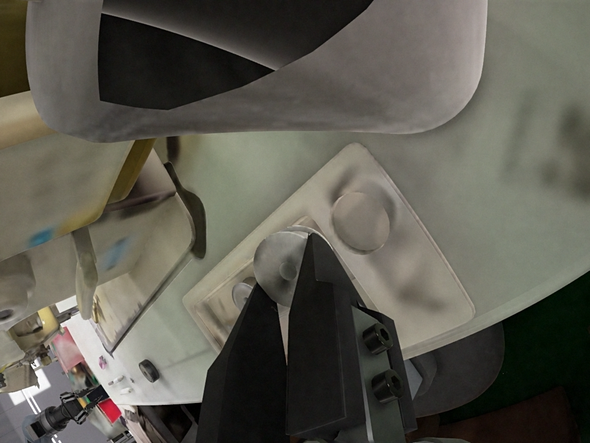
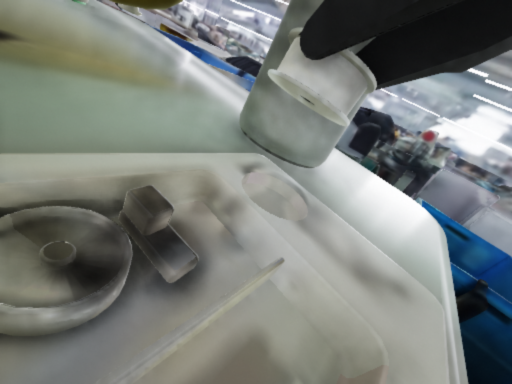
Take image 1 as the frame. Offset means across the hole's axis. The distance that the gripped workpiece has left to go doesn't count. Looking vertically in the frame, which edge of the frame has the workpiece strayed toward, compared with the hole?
The bottom edge

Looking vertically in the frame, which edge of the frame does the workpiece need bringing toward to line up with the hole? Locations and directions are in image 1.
The top edge

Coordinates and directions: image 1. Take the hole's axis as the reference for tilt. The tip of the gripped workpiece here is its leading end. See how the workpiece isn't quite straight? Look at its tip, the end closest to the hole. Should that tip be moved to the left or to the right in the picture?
Right

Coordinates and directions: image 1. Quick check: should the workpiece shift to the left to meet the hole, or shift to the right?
It should shift to the right.

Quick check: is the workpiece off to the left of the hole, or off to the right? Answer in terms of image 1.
It's off to the left.

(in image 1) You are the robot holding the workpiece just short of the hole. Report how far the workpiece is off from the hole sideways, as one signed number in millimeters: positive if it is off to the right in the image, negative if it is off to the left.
-8.5 mm

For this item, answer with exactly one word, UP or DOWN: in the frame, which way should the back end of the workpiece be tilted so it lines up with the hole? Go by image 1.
DOWN

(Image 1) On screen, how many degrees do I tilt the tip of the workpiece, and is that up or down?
7°, up

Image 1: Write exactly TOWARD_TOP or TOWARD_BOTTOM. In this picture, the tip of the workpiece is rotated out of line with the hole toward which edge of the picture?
TOWARD_BOTTOM
